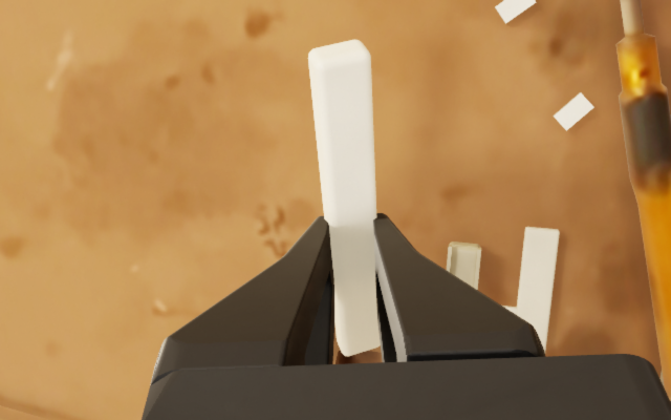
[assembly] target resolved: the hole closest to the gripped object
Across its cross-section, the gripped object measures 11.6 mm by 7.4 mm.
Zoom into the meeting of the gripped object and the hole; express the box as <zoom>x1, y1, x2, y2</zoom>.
<zoom>210, 180, 450, 420</zoom>
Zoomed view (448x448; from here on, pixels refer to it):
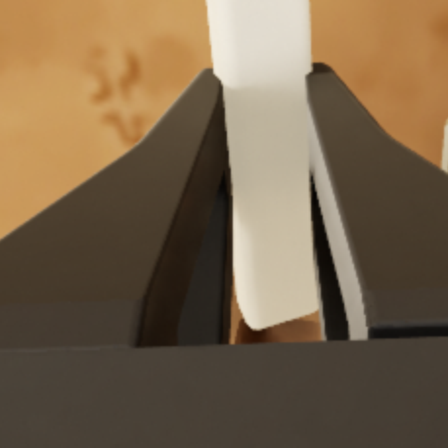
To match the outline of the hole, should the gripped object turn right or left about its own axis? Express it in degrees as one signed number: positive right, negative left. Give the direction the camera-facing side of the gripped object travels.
-29
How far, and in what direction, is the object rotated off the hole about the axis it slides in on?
29 degrees counterclockwise
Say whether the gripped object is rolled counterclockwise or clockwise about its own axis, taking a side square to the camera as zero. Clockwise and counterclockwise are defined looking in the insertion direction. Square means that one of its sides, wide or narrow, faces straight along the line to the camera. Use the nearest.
Counterclockwise
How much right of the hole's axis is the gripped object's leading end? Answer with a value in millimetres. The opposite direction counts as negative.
+0.2
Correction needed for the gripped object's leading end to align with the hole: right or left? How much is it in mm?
Left, 0.2 mm
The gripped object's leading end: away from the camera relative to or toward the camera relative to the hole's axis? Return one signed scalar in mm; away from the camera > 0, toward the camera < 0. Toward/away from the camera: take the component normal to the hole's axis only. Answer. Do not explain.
-3.4
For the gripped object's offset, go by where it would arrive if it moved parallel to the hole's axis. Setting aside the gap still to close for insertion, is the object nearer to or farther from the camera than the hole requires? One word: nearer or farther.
nearer
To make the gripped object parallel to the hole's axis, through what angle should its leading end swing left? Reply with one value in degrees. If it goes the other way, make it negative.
+1
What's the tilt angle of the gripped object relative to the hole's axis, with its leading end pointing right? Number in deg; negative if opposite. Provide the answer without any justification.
+1
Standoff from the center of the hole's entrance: 13.2 mm
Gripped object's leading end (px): [279, 307]
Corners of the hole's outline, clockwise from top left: [241, 311], [326, 322], [317, 372], [230, 360]
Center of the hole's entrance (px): [278, 341]
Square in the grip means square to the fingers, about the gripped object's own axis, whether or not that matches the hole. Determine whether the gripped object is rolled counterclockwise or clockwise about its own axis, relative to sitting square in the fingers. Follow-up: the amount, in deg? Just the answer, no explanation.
Counterclockwise, 18°
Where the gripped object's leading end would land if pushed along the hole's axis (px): [280, 359]
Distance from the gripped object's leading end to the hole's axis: 3.4 mm
